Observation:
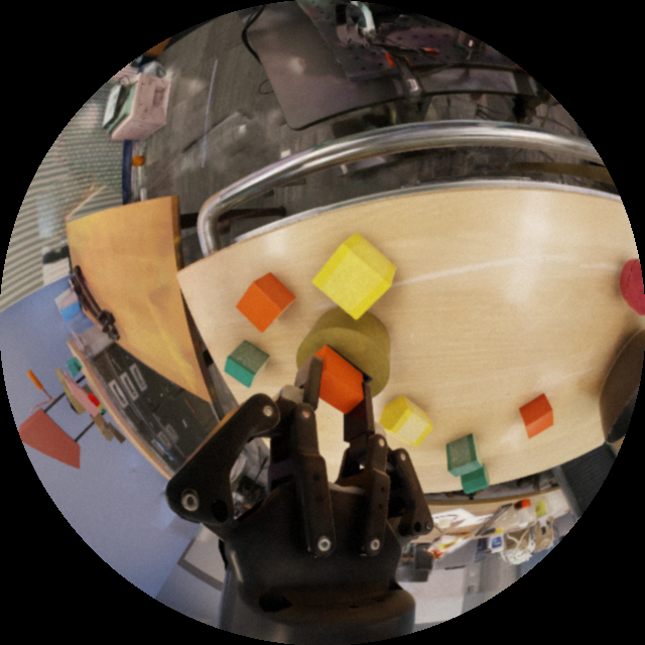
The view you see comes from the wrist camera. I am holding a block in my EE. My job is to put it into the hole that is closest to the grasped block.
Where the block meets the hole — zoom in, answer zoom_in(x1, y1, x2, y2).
zoom_in(280, 310, 400, 430)
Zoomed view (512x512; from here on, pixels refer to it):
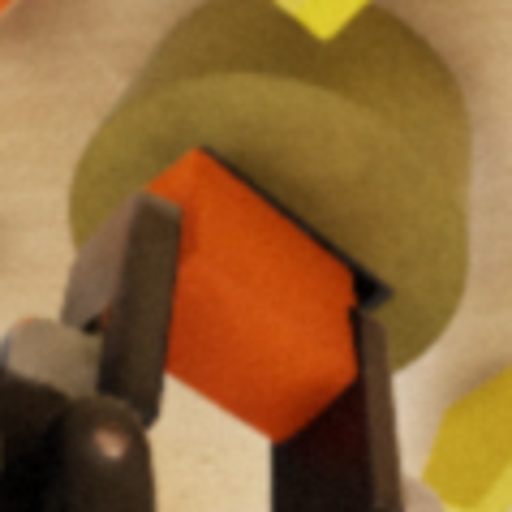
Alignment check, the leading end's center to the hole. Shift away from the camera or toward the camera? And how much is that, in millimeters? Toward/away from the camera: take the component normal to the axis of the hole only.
Away, 6.1 mm
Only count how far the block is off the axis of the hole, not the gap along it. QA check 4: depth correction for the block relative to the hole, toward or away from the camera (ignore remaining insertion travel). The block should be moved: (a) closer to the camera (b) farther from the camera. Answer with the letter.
b
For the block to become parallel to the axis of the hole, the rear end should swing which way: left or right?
Left
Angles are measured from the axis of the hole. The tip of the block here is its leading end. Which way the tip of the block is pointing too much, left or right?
It points too much to the left.
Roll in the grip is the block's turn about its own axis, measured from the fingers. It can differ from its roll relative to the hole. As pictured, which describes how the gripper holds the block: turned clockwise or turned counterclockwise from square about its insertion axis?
It's held turned clockwise from square.
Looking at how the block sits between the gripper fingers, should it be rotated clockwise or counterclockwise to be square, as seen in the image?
Counterclockwise
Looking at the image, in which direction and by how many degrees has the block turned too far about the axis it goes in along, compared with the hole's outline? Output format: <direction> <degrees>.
clockwise 9
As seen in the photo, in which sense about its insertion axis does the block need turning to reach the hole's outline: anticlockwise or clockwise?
anticlockwise
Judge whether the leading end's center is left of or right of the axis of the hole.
Left
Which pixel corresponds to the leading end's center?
x=237, y=239
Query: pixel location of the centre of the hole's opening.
x=260, y=257
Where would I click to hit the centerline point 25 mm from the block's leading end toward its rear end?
x=235, y=351
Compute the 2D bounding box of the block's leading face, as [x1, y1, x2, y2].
[117, 142, 351, 321]
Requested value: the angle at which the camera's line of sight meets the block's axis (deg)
42°
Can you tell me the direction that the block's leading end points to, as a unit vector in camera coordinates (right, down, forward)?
[0.06, -0.50, 0.86]
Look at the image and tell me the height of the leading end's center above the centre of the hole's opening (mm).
4.7 mm
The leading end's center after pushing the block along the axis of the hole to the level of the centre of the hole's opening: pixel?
x=244, y=222
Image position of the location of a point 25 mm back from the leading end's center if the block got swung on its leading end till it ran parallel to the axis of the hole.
x=197, y=342
